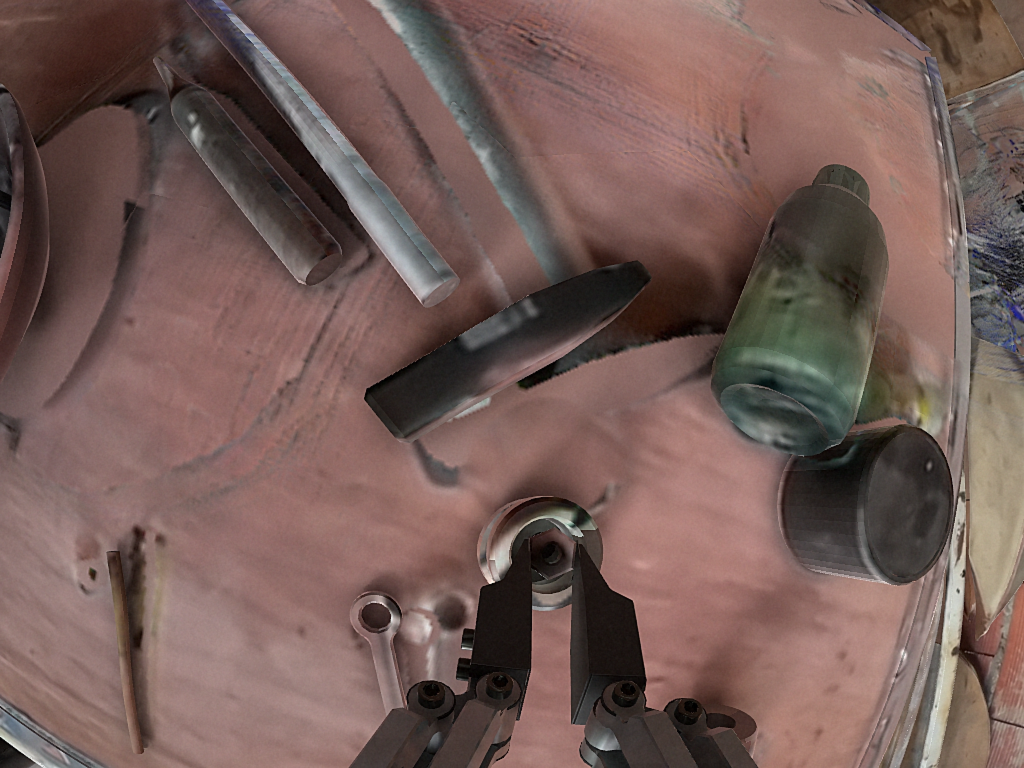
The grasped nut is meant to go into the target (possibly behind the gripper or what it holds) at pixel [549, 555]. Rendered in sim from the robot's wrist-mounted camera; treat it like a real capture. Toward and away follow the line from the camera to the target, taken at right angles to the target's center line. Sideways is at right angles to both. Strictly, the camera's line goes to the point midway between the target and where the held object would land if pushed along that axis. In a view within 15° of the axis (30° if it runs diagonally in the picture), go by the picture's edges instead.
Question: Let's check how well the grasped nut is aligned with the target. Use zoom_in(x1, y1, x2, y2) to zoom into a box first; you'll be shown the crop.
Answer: zoom_in(490, 500, 660, 670)
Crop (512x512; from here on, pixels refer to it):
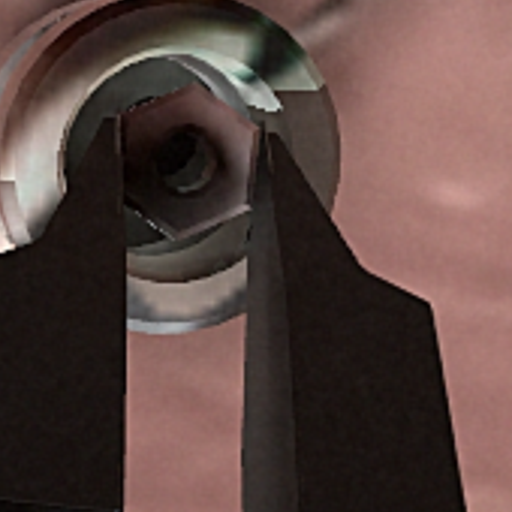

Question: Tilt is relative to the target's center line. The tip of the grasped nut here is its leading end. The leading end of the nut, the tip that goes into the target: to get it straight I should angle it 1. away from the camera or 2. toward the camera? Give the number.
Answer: 2

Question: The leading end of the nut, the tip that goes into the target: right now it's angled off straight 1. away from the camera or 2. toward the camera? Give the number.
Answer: 1

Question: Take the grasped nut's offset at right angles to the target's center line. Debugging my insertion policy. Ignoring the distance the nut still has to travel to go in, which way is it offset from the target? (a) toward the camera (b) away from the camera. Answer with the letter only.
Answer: a
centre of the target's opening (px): [178, 165]
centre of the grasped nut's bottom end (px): [177, 160]
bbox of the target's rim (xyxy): [60, 49, 291, 279]
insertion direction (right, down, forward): [-0.17, 0.18, 0.97]
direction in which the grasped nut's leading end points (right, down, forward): [-0.03, 0.30, 0.95]
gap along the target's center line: 4.4 mm
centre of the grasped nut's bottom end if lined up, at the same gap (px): [188, 171]
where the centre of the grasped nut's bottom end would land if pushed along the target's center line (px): [167, 155]
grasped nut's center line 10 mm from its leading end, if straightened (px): [201, 173]
